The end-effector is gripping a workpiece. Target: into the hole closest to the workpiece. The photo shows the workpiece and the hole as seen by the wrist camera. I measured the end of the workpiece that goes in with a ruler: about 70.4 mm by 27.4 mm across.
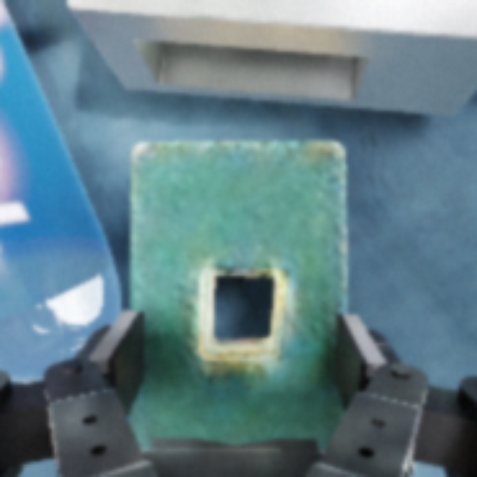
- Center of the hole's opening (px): (252, 72)
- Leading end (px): (240, 149)
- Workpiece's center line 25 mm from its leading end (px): (240, 221)
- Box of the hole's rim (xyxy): [133, 39, 370, 100]
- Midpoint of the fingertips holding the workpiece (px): (240, 341)
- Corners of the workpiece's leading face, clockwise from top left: (135, 138), (343, 138), (328, 158), (154, 158)
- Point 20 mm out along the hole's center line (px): (246, 131)
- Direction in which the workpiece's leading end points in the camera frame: [0.00, -1.00, -0.04]
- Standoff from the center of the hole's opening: 22.5 mm
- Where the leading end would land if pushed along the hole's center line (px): (247, 86)

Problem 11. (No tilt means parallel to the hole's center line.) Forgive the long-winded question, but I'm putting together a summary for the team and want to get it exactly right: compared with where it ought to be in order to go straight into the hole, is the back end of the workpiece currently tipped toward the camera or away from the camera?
Away

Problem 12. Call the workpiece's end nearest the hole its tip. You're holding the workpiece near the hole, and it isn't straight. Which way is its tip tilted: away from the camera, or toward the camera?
toward

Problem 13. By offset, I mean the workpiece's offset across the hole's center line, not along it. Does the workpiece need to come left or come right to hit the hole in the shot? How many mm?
Right, 1.3 mm

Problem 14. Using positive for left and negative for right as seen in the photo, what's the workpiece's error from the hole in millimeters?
+1.3 mm

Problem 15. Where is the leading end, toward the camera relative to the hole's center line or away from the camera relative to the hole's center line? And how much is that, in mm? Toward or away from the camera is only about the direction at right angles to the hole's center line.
Away, 10.3 mm

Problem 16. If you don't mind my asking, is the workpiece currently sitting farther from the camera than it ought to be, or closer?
farther

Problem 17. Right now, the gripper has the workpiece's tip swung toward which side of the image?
Left

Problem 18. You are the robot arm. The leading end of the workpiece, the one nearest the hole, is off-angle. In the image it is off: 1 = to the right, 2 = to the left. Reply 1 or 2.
2
